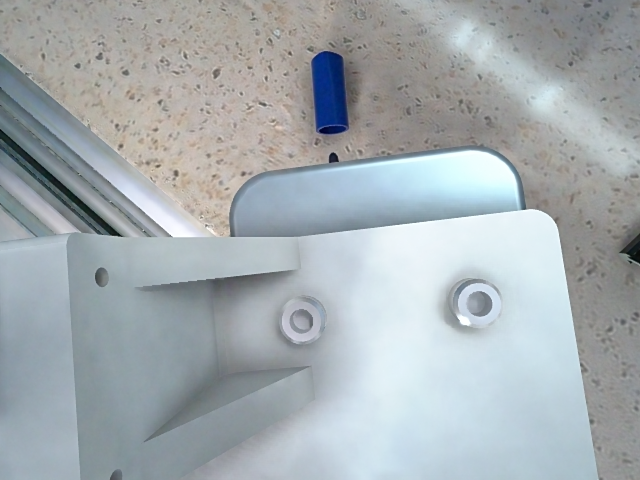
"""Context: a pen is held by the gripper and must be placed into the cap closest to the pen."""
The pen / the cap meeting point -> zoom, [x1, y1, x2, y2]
[290, 90, 390, 190]
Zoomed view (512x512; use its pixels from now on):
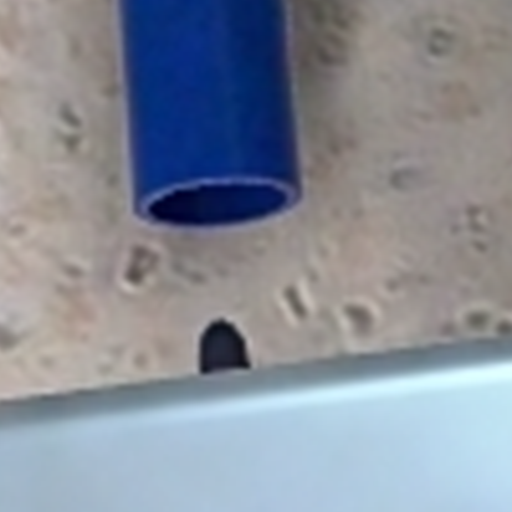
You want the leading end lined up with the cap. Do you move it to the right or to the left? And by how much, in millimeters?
right, 0.6 mm
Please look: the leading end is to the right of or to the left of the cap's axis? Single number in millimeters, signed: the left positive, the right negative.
+0.6
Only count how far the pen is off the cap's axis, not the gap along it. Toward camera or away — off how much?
8.2 mm toward the camera.
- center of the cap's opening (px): (217, 204)
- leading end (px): (219, 319)
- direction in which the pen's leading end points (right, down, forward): [-0.09, -0.99, 0.04]
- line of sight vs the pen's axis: 74.3°
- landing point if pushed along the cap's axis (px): (208, 177)
